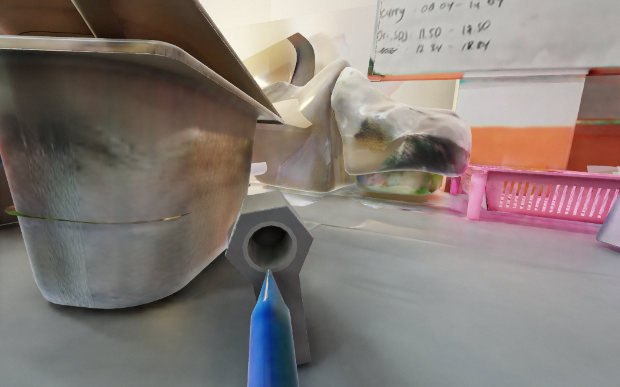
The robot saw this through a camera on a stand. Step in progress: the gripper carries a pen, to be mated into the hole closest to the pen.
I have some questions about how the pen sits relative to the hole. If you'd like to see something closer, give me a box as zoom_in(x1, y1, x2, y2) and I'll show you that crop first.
zoom_in(160, 200, 340, 380)
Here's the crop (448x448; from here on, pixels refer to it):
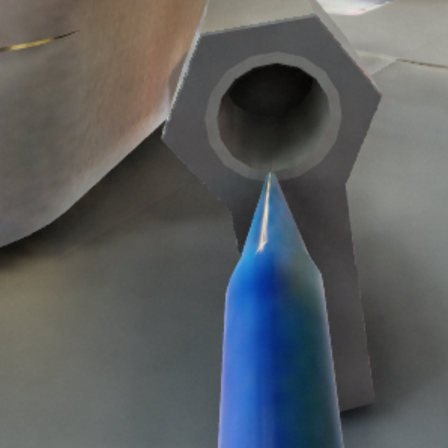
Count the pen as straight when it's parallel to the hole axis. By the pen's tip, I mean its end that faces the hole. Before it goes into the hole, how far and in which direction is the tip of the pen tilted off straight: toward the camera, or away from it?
11° toward the camera
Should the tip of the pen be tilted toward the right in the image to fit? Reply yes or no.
no
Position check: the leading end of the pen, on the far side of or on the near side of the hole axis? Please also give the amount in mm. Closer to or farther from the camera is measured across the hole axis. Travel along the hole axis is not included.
Far side, 7 mm
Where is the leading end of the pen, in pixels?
(270, 177)
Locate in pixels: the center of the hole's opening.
(274, 117)
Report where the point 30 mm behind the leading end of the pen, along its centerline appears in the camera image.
(282, 405)
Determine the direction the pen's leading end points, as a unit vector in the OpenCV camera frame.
[-0.17, -0.35, 0.92]
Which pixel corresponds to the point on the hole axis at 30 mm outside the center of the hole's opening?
(291, 252)
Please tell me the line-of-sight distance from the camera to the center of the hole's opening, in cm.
8.5 cm
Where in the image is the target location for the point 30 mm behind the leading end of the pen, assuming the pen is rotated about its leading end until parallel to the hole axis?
(285, 344)
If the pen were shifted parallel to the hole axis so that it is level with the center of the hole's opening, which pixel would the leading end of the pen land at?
(270, 172)
